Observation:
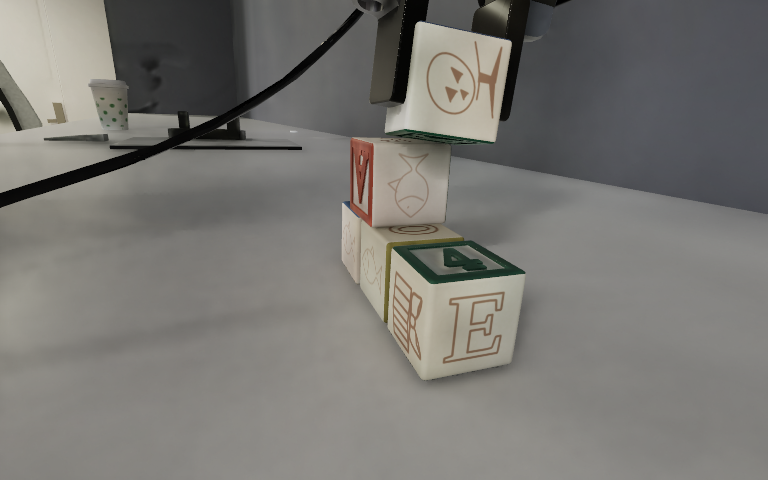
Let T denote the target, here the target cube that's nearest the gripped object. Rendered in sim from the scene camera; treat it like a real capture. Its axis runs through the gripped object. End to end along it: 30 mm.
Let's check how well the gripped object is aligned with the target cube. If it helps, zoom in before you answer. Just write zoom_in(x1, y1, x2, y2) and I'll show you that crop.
zoom_in(280, 0, 560, 280)
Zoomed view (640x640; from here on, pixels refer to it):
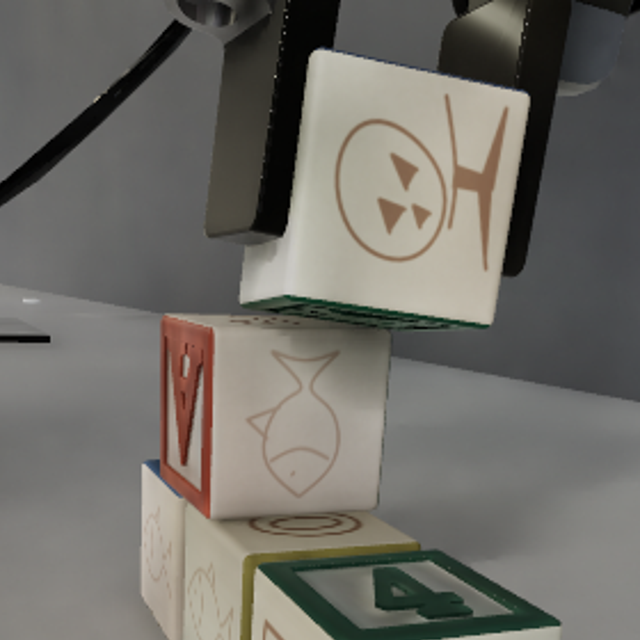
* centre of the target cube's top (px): (316,532)
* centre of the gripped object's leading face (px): (355,318)
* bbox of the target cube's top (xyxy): [210, 513, 426, 555]
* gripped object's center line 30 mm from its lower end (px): (387,100)
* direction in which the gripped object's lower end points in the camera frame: [-0.12, 0.97, 0.19]
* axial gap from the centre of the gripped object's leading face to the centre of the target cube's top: 32.6 mm
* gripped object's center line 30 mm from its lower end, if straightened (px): (372,92)
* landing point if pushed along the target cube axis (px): (339,530)
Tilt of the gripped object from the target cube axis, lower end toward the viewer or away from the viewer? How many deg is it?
toward, 7 deg
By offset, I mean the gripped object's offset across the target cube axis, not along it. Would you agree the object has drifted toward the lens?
No
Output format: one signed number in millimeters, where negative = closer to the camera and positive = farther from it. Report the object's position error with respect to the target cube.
2.0
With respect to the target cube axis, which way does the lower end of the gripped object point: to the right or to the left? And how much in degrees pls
left, 4 deg
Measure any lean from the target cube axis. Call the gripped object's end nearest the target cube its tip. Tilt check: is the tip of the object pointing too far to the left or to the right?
left
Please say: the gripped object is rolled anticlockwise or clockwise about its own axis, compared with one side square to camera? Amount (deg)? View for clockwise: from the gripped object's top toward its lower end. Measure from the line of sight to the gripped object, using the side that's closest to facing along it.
anticlockwise, 19 deg
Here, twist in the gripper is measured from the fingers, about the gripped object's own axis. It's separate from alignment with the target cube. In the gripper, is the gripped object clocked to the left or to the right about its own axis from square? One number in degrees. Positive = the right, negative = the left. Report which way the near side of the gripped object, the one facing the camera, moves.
-9
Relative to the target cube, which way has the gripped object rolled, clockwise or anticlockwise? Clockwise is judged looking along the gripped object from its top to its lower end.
clockwise
